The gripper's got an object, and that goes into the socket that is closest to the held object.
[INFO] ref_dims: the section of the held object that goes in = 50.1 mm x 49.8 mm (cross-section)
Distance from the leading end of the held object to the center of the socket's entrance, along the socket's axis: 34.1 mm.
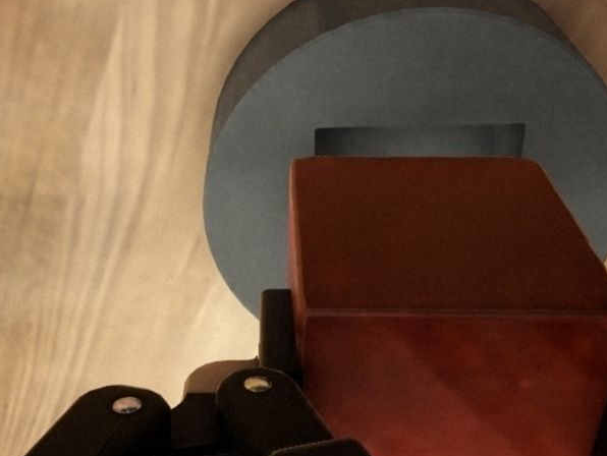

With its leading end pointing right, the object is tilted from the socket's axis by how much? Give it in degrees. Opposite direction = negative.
-1
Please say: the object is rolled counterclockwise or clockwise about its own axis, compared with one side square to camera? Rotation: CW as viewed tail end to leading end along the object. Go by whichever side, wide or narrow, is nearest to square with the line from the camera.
Clockwise
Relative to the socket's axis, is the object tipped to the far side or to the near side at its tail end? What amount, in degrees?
Near side, 1 deg
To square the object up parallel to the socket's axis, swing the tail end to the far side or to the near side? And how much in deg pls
Far side, 1 deg
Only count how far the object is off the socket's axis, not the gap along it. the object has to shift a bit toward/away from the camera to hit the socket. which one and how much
away, 12.9 mm
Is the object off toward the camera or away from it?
toward
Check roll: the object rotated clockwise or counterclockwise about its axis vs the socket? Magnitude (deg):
Clockwise, 2 deg
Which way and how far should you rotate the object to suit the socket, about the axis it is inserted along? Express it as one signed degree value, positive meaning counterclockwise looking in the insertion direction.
+2°
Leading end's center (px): (401, 256)
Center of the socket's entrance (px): (413, 213)
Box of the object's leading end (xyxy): [285, 154, 538, 345]
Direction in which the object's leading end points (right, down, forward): [0.03, -0.53, 0.85]
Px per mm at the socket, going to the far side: 3.2
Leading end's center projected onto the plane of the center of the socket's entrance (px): (384, 176)
